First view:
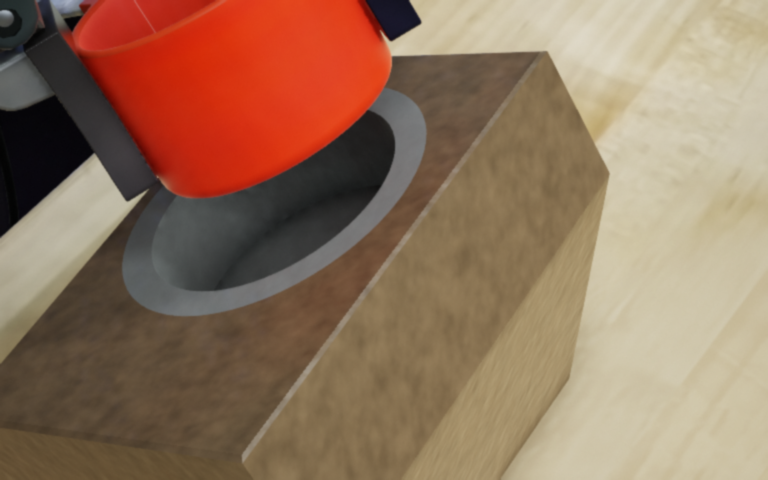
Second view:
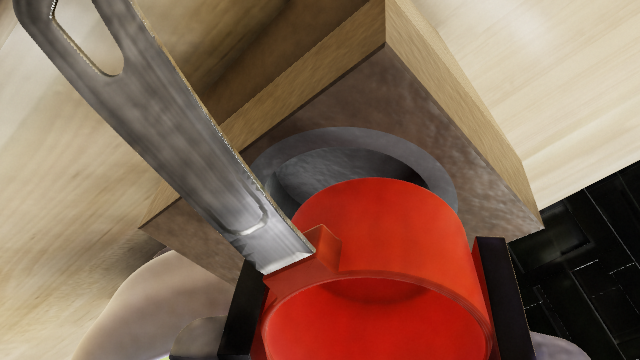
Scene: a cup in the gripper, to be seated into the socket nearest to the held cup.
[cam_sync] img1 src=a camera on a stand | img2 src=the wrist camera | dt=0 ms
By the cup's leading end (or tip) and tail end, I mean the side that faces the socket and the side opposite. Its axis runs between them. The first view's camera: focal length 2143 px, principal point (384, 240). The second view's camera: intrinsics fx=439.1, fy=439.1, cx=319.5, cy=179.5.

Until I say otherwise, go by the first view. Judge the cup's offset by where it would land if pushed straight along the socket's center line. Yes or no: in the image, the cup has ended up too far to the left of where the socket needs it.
No
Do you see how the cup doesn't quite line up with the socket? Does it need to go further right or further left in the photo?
It needs to go further left.
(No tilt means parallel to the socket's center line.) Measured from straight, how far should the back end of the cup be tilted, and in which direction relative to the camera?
8.0°, toward the camera
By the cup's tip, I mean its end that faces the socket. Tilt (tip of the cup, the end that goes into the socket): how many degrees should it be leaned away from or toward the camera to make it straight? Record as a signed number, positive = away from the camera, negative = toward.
8.0°
